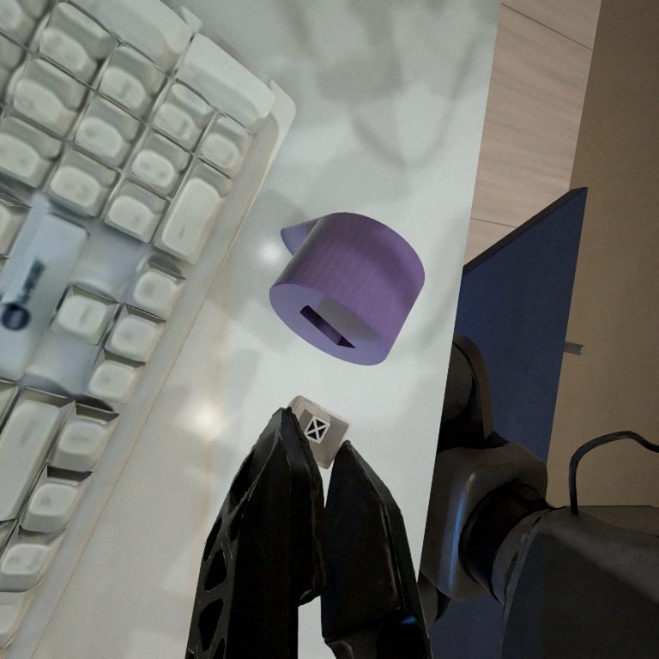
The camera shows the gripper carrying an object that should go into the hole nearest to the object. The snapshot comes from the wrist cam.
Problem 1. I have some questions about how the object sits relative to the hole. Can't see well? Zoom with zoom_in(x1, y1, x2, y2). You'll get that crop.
zoom_in(270, 280, 460, 470)
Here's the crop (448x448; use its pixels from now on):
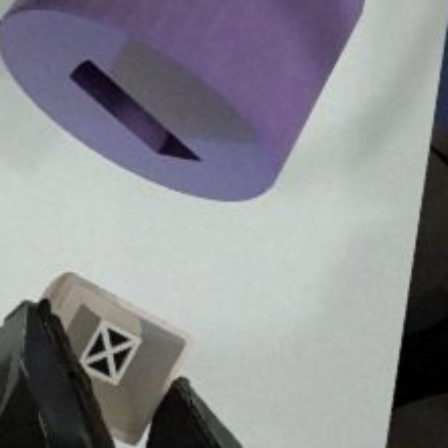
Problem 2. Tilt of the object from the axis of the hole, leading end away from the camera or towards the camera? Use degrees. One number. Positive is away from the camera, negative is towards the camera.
-14
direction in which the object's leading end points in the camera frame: [0.48, -0.86, 0.14]
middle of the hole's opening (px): [130, 114]
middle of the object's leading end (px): [122, 297]
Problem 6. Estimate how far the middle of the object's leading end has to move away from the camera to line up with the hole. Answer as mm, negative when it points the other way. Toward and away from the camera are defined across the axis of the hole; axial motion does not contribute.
-6
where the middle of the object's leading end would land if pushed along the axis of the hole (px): [195, 167]
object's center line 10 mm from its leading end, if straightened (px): [88, 359]
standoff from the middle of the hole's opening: 23 mm
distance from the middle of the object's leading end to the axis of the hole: 14 mm
